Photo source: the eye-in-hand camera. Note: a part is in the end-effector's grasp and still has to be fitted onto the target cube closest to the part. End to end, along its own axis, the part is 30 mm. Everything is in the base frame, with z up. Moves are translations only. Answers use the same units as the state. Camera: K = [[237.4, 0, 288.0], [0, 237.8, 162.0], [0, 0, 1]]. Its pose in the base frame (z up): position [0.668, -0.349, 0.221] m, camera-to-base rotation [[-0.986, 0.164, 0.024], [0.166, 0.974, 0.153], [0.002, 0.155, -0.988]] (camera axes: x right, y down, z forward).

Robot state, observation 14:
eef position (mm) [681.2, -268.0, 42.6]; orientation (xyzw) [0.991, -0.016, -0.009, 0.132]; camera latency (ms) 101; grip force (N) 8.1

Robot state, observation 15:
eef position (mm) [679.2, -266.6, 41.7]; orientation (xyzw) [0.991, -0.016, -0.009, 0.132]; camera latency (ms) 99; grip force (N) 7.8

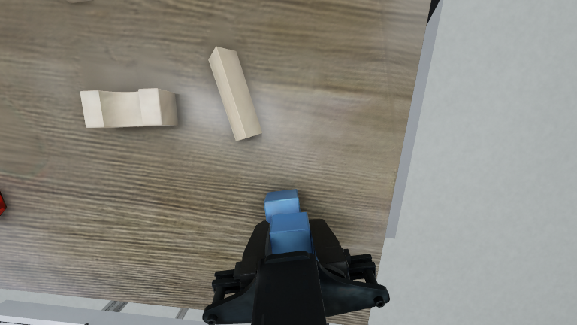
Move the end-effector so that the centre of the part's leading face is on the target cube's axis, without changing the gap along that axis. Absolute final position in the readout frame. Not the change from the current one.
[684.4, -276.7, 41.7]

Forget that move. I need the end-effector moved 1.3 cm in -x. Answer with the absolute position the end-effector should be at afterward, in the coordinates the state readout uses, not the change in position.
[666.2, -266.6, 41.7]
